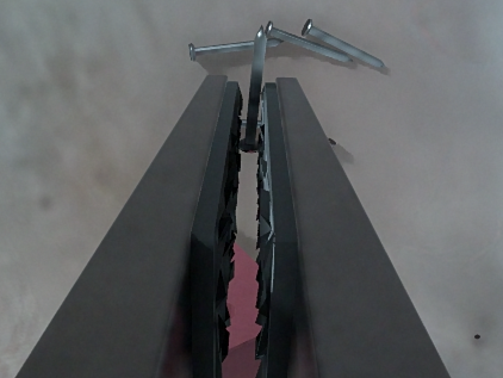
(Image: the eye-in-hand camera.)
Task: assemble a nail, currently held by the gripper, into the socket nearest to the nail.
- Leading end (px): [249, 147]
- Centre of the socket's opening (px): [222, 311]
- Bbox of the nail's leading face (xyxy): [237, 141, 261, 153]
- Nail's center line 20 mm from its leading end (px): [259, 47]
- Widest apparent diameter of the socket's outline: 28 px
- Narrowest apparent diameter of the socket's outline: 19 px
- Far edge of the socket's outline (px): [222, 302]
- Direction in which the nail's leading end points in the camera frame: [-0.10, 0.85, 0.53]
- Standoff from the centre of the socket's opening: 0.0314 m
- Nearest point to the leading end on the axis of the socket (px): [214, 167]
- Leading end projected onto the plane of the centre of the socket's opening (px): [252, 281]
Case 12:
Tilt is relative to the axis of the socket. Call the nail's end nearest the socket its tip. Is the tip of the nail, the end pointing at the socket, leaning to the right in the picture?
No
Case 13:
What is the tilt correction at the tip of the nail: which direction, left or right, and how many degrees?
Right, 6°
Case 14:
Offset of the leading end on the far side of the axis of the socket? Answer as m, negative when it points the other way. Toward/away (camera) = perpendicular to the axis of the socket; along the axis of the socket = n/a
0.0092
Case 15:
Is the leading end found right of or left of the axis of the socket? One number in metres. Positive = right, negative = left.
0.0065
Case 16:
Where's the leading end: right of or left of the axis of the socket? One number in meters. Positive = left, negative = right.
-0.0065
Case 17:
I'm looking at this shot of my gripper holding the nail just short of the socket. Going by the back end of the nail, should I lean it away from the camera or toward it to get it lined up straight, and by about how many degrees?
Away from the camera, 11°
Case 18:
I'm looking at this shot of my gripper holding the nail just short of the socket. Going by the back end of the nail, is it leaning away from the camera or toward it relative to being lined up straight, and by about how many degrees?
Toward the camera, 11°
